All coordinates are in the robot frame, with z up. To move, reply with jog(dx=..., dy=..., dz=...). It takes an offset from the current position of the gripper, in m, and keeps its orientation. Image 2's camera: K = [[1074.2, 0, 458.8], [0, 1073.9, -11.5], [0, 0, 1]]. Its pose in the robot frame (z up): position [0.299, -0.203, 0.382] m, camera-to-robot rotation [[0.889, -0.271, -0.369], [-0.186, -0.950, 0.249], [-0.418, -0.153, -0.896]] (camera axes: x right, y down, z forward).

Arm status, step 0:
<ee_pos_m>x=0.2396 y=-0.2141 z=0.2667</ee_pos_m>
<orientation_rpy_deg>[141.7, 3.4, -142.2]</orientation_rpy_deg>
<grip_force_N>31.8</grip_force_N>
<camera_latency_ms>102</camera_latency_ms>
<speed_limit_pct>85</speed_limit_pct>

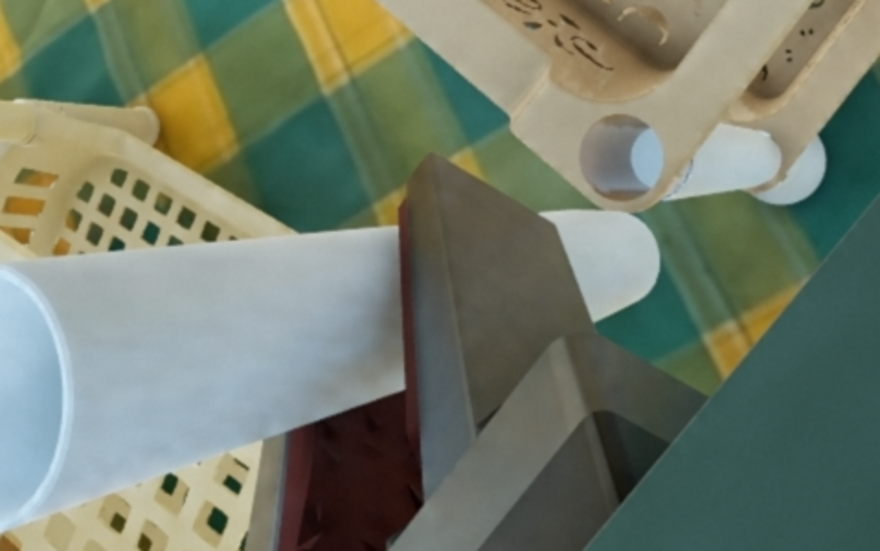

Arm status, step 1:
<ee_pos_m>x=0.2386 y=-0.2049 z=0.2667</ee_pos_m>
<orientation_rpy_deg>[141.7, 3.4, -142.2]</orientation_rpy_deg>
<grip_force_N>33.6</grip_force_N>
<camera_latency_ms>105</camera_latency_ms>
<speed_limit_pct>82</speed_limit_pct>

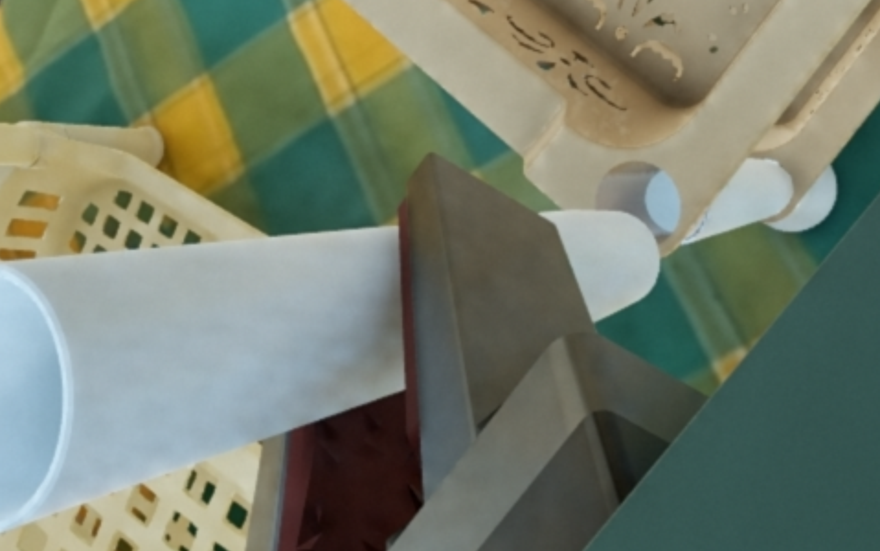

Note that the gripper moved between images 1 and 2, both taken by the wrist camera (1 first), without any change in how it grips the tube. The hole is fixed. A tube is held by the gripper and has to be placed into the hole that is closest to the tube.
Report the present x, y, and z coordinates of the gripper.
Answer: x=0.2386 y=-0.2049 z=0.2667
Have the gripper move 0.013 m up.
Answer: jog(dx=0.0000, dy=0.0000, dz=0.0130)
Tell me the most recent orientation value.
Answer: [141.7, 3.4, -142.2]
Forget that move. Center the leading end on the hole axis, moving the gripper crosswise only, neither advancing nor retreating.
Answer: jog(dx=-0.0007, dy=0.0083, dz=0.0000)
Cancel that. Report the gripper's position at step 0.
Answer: x=0.2396 y=-0.2141 z=0.2667
